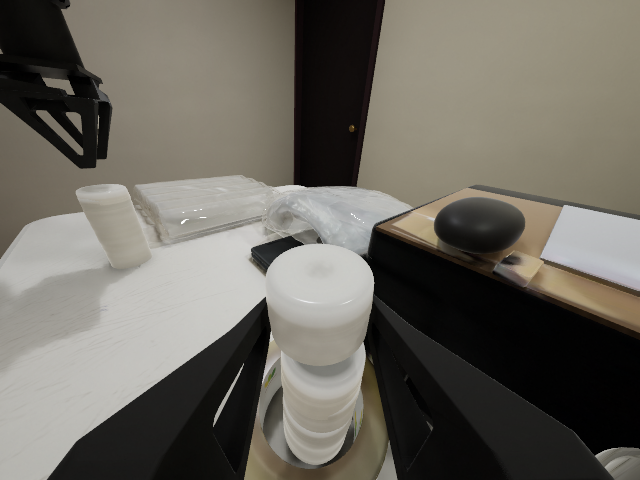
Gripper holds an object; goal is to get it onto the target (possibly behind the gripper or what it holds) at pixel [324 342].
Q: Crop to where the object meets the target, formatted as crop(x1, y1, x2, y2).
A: crop(230, 260, 400, 430)
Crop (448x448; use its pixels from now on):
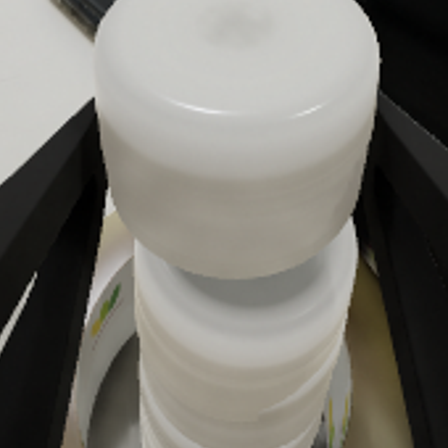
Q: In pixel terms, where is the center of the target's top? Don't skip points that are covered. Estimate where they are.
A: (248, 217)
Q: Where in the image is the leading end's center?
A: (234, 150)
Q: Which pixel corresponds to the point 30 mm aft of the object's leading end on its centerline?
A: (236, 41)
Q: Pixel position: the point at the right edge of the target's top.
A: (354, 232)
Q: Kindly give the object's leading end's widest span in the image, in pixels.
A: 253 px
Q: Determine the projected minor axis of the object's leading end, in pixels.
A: 212 px
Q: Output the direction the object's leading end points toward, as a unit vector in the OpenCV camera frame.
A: [-0.01, 0.87, 0.49]
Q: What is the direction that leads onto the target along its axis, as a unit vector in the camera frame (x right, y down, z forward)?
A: [-0.07, 0.88, 0.47]
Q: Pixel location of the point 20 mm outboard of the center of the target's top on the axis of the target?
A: (255, 158)
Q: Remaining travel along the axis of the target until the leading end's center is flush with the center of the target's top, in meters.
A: 0.0223 m
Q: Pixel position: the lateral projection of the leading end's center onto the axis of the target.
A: (256, 151)
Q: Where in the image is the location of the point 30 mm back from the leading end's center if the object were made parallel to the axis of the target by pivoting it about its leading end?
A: (245, 39)
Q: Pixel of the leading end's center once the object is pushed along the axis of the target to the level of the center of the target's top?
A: (228, 216)
